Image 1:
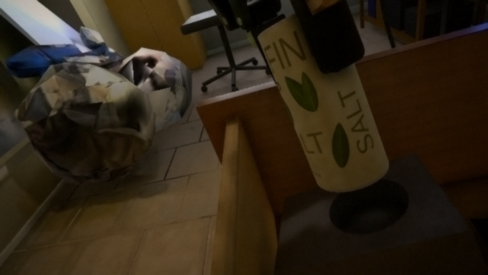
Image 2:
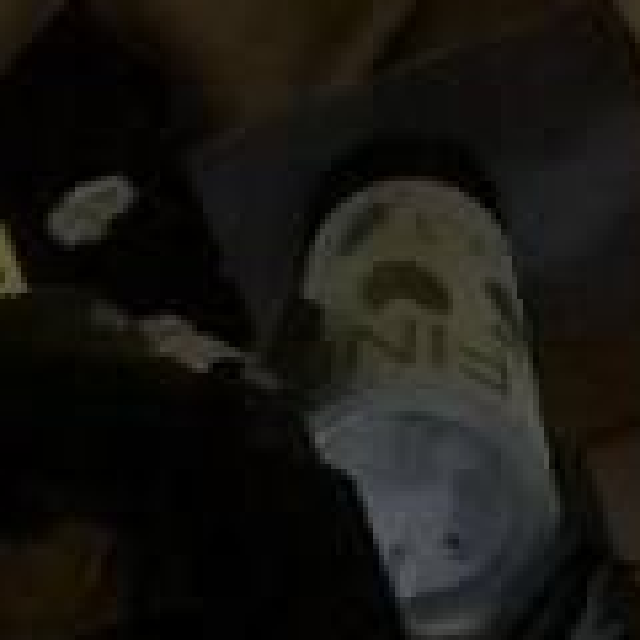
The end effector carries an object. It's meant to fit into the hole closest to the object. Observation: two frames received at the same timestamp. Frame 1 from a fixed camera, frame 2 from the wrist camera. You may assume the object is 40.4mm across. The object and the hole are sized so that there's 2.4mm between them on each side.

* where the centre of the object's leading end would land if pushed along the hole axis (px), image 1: (365, 200)
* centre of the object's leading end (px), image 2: (410, 271)
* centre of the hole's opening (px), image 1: (365, 204)
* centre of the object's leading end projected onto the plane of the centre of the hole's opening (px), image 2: (406, 251)
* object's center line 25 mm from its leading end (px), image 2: (409, 321)
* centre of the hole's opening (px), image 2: (404, 238)
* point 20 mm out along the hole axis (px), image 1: (351, 177)
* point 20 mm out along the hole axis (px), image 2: (407, 257)
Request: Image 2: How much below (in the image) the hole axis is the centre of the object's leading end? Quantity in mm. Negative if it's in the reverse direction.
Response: 3
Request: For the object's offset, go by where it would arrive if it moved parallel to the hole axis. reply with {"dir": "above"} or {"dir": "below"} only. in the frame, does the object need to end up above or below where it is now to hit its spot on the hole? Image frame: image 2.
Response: {"dir": "above"}
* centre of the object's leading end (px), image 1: (351, 174)
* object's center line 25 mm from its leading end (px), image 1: (337, 135)
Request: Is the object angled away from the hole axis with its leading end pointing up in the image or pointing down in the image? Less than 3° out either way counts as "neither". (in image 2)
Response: up
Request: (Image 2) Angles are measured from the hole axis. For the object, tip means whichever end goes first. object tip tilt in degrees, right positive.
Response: 2.7
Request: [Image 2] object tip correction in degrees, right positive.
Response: -2.7
